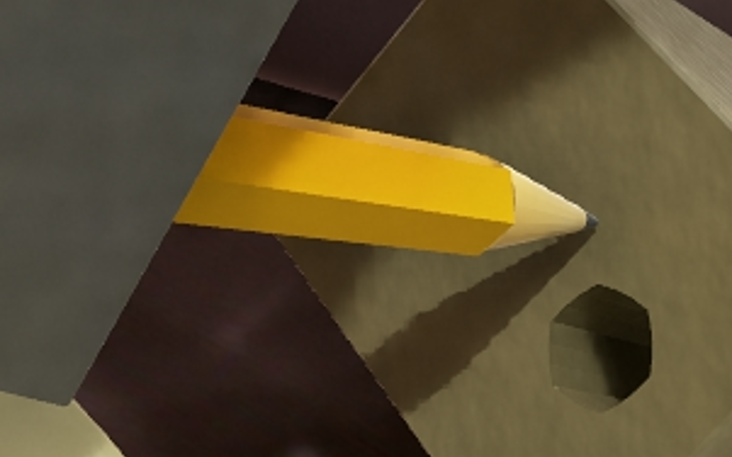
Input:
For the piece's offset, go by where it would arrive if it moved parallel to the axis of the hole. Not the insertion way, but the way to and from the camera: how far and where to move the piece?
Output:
3.8 mm closer to the camera
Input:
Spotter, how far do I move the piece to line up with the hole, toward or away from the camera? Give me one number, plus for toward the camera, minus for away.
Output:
+3.8 mm
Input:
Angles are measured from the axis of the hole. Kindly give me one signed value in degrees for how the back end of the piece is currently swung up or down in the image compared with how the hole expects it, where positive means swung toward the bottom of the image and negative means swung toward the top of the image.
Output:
+6°
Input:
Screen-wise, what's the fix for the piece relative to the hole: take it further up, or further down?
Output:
Take it further down on the screen.
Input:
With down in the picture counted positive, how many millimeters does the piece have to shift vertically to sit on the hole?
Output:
9.9 mm
